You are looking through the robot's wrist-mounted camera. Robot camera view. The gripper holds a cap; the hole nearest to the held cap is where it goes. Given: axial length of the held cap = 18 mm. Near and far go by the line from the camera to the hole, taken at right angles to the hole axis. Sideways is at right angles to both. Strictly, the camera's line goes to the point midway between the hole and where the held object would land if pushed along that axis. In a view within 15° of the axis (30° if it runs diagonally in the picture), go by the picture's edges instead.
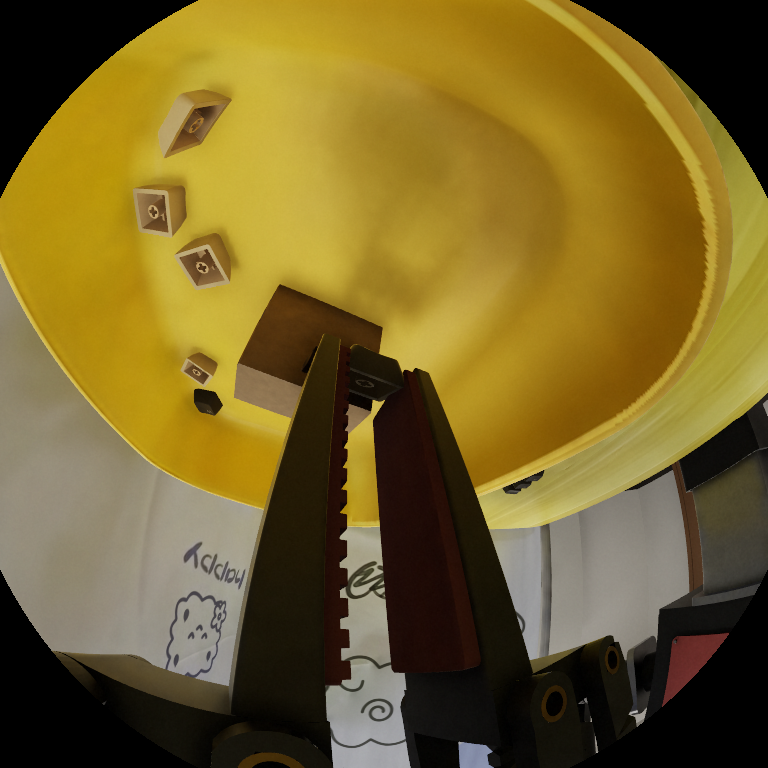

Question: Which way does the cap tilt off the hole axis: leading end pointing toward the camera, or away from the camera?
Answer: Away

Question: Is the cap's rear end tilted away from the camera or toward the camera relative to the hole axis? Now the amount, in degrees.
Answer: Toward, 17.1°

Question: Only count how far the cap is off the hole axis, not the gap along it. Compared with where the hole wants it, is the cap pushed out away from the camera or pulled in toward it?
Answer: Pulled in

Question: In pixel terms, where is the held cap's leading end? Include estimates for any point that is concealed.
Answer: (357, 378)

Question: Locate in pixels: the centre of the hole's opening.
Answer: (333, 367)

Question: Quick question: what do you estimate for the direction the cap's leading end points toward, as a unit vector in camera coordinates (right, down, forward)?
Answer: [-0.40, 0.22, 0.89]

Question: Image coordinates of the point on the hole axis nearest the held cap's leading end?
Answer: (337, 361)

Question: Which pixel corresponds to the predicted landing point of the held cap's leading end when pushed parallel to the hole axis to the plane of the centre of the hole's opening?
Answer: (352, 384)
